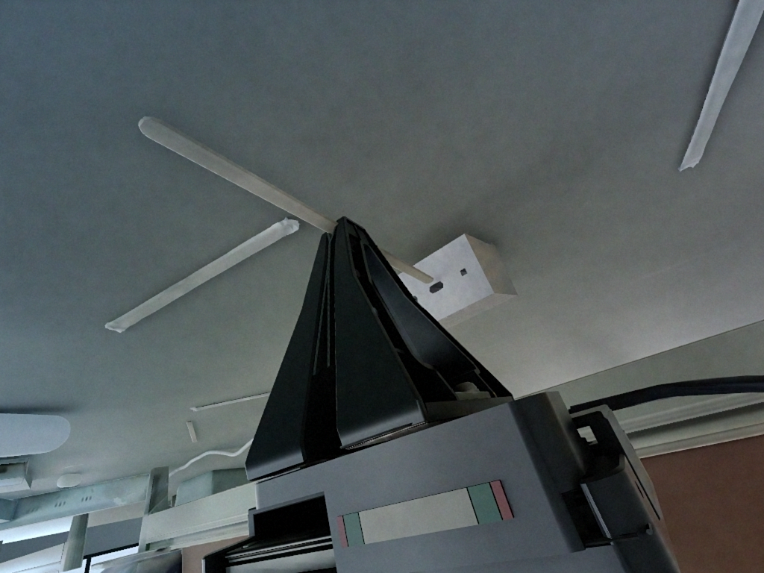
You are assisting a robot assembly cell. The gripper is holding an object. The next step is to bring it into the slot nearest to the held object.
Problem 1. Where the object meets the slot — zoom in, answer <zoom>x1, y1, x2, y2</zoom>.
<zoom>360, 240, 460, 340</zoom>
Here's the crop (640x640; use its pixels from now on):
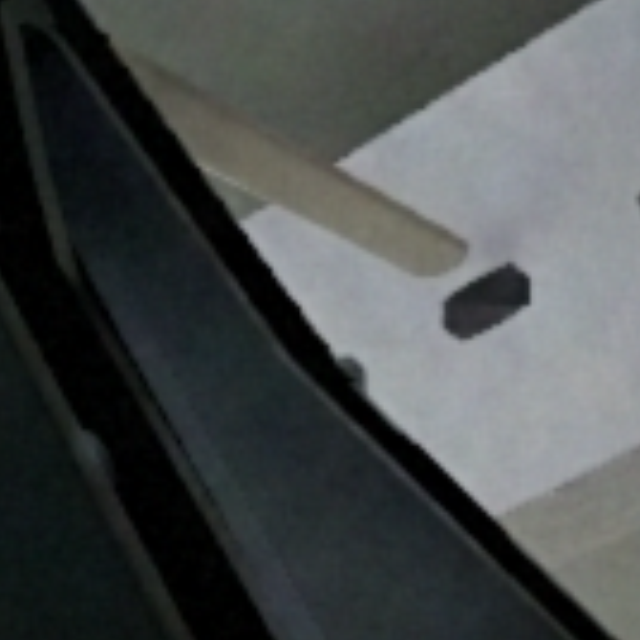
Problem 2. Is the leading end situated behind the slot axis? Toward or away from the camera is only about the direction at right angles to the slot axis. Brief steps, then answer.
Leading end at (451, 265), slot at (485, 302)
Gap along the axis ≈ 3.8 mm
Pushed straight in, it lands at (471, 267)
Its miss has a component of 17.2 px away from the viewer
Scale that way ≈ 10.62 px/mm
Offset = 17.2 / 10.62 = 1.6 mm
So: Yes
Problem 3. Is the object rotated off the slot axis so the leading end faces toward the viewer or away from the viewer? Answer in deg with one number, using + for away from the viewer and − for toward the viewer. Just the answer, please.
-1
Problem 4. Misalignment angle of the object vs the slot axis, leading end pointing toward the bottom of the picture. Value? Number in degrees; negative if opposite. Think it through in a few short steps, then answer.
Leading end at (451, 265)
30 mm back along its center line: (269, 164)
If it were straight, that would be at (265, 243)
The difference has a component of 79.6 px toward the top of the picture
At about 13.67 px/mm, that's 79.6 / 13.67 = 5.8 mm
Its rear end leans asin(5.8 / 30) = 11° that way, so its leading end points toward the bottom of the picture
So: 11
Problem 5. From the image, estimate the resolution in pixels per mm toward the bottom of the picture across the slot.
11.7
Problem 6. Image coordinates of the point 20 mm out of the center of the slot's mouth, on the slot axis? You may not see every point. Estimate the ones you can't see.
(372, 292)
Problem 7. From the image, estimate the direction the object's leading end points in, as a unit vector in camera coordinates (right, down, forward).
[0.56, 0.24, 0.79]
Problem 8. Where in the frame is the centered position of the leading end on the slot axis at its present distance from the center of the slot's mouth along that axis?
(465, 300)
